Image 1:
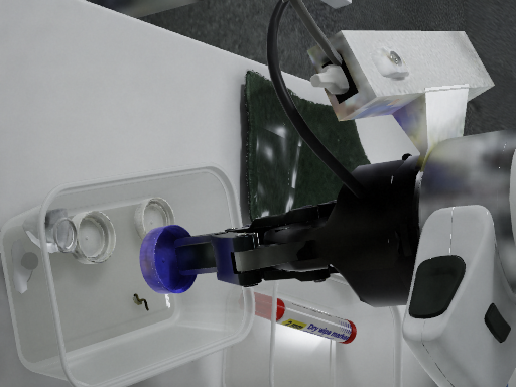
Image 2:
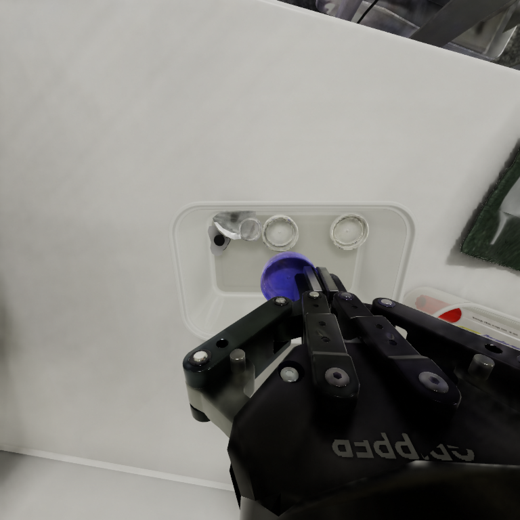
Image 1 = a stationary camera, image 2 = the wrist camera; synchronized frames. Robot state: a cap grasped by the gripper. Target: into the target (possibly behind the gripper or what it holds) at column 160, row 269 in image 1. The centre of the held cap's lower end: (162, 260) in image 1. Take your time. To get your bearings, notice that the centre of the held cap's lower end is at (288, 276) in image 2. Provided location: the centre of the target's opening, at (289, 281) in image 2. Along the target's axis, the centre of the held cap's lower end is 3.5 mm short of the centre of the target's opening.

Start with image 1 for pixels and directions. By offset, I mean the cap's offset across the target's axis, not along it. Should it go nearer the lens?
No
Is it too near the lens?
Yes
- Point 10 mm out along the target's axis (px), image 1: (172, 268)
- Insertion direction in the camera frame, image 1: [-0.80, 0.12, 0.59]
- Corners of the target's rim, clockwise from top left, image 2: (167, 206), (422, 205), (388, 342), (187, 338)
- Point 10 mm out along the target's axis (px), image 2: (290, 287)
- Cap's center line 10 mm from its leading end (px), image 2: (289, 283)
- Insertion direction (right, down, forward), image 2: [0.04, -0.37, 0.93]
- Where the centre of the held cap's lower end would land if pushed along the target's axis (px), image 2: (288, 274)
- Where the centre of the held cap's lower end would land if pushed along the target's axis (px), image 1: (157, 261)
